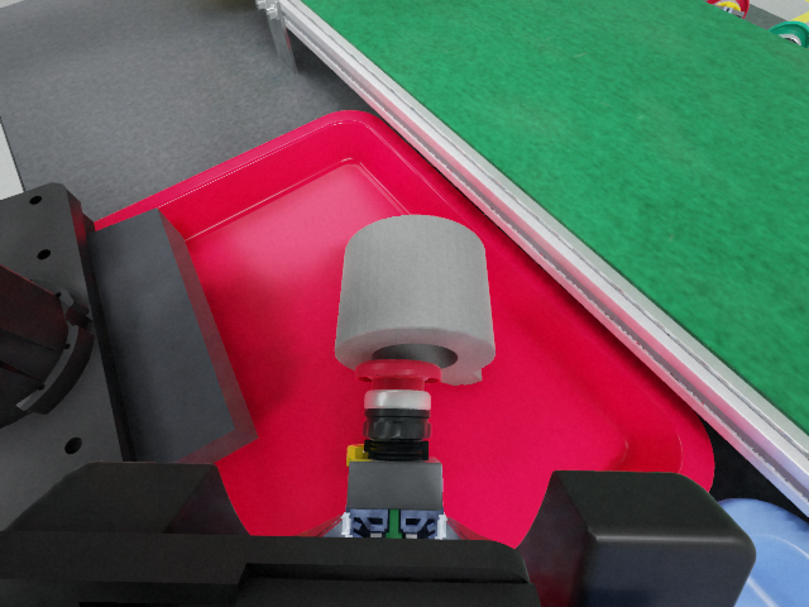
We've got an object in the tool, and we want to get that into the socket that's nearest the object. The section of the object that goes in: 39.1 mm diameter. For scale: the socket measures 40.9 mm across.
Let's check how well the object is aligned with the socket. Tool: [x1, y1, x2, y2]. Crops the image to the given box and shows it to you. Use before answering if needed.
[240, 260, 560, 580]
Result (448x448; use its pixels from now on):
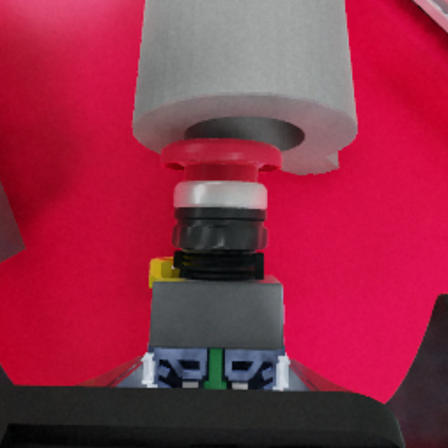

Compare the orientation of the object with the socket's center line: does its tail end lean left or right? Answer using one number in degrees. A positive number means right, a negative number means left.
-0.4

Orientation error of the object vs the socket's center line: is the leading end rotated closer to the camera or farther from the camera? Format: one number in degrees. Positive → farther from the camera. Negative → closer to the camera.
-9.1

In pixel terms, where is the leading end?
(221, 142)

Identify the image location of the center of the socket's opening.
(244, 138)

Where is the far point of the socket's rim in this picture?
(242, 155)

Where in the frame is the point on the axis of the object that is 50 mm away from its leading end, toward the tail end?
(217, 311)

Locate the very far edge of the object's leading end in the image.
(222, 150)

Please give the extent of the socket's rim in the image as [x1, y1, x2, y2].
[183, 116, 305, 155]

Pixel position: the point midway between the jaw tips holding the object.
(211, 371)

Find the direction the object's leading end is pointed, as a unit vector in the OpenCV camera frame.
[0.02, -0.95, 0.31]

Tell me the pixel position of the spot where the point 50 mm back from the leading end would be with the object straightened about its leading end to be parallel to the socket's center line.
(218, 313)

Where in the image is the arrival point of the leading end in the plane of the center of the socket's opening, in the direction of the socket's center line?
(222, 132)
